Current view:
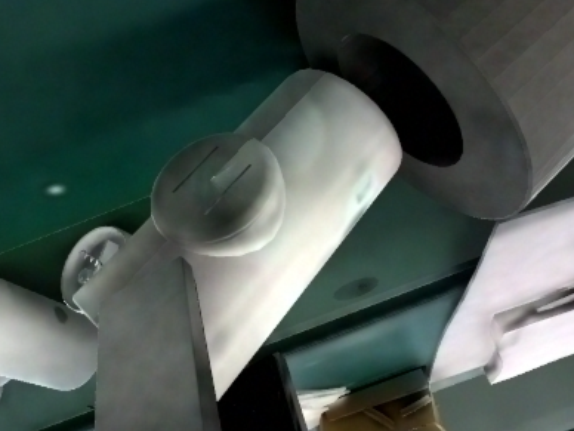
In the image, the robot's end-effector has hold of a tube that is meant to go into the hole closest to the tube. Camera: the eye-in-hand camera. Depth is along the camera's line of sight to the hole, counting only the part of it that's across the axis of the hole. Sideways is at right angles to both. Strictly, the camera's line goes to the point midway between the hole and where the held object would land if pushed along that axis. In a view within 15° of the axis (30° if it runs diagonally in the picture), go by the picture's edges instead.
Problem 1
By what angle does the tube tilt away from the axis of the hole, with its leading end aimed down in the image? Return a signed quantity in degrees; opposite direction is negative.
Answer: -8
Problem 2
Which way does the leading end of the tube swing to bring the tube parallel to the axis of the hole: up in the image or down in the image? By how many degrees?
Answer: 8 deg down
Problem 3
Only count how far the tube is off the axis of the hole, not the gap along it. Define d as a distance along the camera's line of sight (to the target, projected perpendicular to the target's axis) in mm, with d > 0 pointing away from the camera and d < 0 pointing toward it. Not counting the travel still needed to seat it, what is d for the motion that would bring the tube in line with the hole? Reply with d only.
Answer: -27.0
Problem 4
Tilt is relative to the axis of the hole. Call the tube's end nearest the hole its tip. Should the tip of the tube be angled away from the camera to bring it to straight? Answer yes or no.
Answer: no
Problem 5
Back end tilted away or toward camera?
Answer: toward
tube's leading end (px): (345, 118)
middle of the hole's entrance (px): (395, 101)
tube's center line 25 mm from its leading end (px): (297, 174)
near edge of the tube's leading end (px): (370, 94)
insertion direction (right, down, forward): [0.75, -0.59, 0.29]
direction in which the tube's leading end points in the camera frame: [0.64, -0.65, 0.42]
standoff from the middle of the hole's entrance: 4.3 mm
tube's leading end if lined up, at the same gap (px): (384, 111)
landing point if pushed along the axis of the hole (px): (355, 110)
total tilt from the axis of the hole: 10 deg
